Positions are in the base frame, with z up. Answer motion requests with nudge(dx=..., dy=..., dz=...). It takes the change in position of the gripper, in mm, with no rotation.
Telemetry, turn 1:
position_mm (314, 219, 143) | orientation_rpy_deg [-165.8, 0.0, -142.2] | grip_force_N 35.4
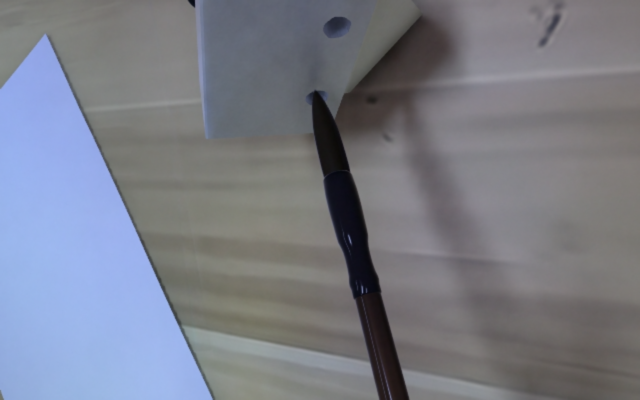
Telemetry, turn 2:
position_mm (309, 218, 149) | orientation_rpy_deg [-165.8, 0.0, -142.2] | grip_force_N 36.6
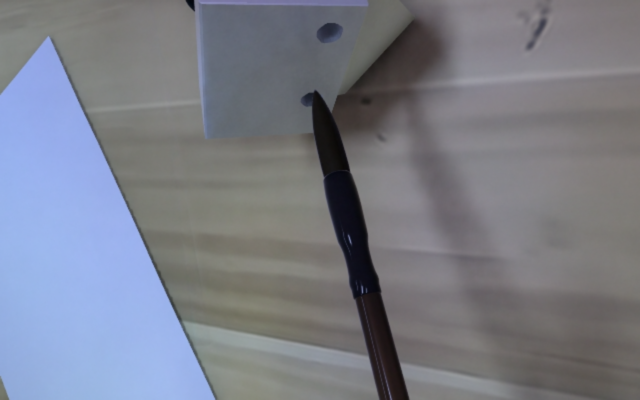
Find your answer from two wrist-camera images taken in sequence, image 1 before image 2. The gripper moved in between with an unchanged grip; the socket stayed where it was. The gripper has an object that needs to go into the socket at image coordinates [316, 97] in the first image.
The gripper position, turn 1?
(314, 219, 143)
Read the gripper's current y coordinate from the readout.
218
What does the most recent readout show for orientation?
[-165.8, 0.0, -142.2]
